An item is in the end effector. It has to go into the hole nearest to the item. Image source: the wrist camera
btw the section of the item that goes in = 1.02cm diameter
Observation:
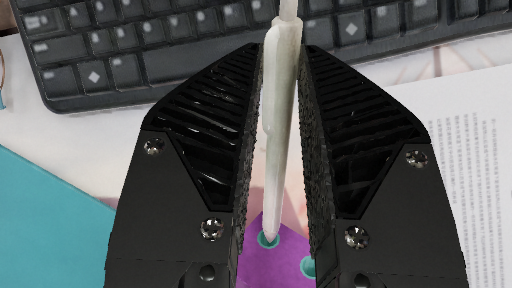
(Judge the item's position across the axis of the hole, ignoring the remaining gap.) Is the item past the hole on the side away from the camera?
No
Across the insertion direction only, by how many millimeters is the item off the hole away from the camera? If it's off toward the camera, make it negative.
-4.1 mm
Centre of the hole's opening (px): x=268, y=238
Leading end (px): x=269, y=241
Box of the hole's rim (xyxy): [259, 230, 277, 246]
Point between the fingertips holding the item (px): x=281, y=51
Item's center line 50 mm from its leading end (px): x=273, y=188
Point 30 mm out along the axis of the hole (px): x=269, y=209
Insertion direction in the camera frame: [0.00, 0.74, 0.67]
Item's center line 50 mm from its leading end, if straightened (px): x=272, y=189
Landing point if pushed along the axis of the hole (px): x=269, y=244
